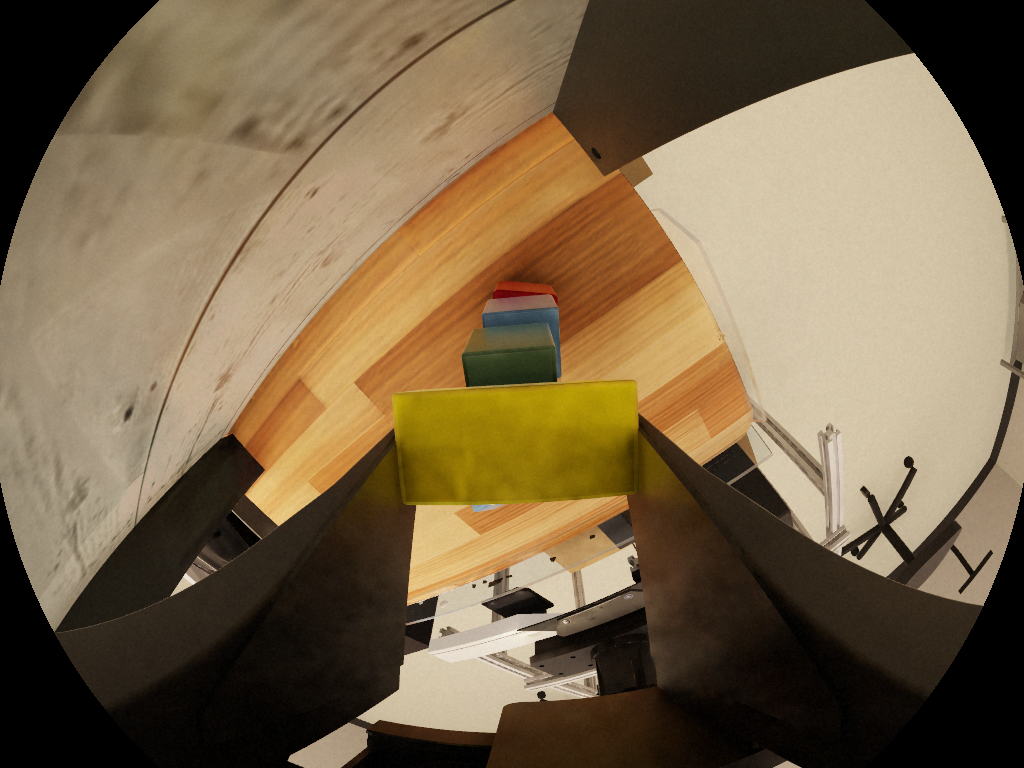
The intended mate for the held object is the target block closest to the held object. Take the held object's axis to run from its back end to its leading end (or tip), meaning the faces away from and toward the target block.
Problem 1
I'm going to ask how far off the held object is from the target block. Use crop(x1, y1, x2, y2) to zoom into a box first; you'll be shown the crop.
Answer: crop(310, 230, 670, 590)
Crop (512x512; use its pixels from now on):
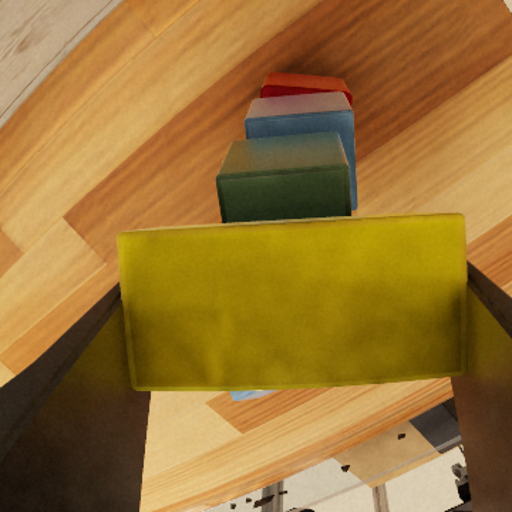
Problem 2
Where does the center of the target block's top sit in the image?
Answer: (287, 232)
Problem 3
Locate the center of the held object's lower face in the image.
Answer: (296, 284)
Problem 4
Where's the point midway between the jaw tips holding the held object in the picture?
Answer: (291, 272)
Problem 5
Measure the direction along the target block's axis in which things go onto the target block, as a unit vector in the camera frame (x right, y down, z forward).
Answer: [0.02, -0.42, 0.91]
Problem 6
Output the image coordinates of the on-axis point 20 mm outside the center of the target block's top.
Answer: (286, 278)
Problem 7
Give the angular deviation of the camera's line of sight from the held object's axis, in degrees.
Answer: 8°
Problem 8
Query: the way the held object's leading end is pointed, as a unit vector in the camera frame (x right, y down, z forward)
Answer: [0.03, -0.02, 1.00]
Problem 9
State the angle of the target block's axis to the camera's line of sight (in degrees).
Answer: 26°
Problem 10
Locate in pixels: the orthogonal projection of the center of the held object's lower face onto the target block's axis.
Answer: (287, 246)
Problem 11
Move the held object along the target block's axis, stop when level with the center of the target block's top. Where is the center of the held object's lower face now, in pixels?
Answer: (296, 268)
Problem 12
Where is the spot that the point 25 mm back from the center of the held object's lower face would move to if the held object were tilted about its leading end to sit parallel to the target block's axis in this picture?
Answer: (296, 357)
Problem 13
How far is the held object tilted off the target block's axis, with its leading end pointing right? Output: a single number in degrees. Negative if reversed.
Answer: 1
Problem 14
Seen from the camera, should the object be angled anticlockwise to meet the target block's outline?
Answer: Yes
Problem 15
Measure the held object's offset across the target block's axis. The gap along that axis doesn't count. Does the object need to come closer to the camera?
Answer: Yes.
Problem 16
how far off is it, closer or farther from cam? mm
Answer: farther, 9 mm
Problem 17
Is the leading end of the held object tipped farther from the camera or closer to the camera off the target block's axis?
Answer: Farther
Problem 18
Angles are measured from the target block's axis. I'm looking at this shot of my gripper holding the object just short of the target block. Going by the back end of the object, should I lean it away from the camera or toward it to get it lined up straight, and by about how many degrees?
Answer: Away from the camera, 24°
